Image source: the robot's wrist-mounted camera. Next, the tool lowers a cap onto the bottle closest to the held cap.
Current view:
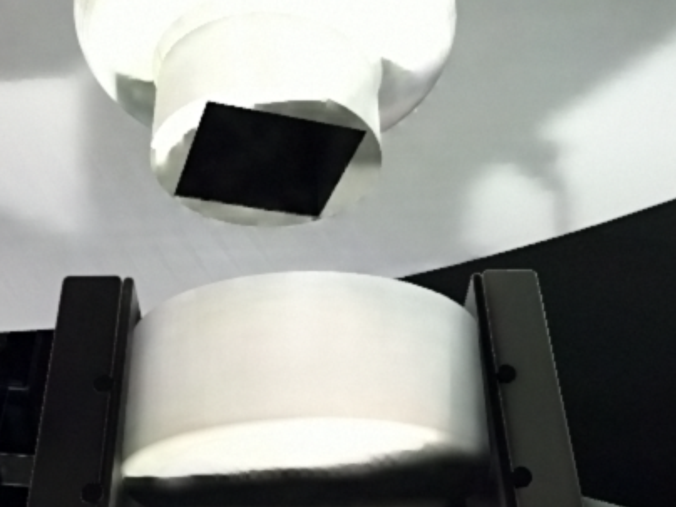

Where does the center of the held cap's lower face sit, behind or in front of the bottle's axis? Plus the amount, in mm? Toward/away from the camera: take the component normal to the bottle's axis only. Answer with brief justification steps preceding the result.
Leading end at [308, 349], bottle at [267, 163]
Gap along the axis ≈ 29.7 mm
Pushed straight on, it lands at [304, 144]
Its miss has a component of 18.8 px toward the viewer
Scale that way ≈ 4.62 px/mm
Offset = 18.8 / 4.62 = 4.1 mm
=> In front, 4.1 mm

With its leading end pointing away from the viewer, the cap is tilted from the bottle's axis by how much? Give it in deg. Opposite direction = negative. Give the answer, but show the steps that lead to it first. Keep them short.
Leading end at [308, 349]
10 mm back along its center line: [308, 436]
If it were straight, that would be at [309, 433]
The difference has a component of 2.7 px away from the viewer
At about 3.6 px/mm, that's 2.7 / 3.6 = 0.8 mm
Its rear end leans asin(0.8 / 10) = 5° that way, so its leading end points toward the viewer
=> -5

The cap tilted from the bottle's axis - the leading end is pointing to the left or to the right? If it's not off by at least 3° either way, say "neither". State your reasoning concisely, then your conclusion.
Leading end at [308, 349]
10 mm back along its center line: [308, 436]
If it were straight, that would be at [309, 433]
The difference has a component of 1.2 px to the left
At about 9.3 px/mm, that's 1.2 / 9.3 = 0.1 mm
Its rear end leans asin(0.1 / 10) = 1° that way, so its leading end points to the right
=> neither

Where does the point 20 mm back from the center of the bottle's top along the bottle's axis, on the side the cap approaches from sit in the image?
[265, 293]

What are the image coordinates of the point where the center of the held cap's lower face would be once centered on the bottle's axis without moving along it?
[264, 366]
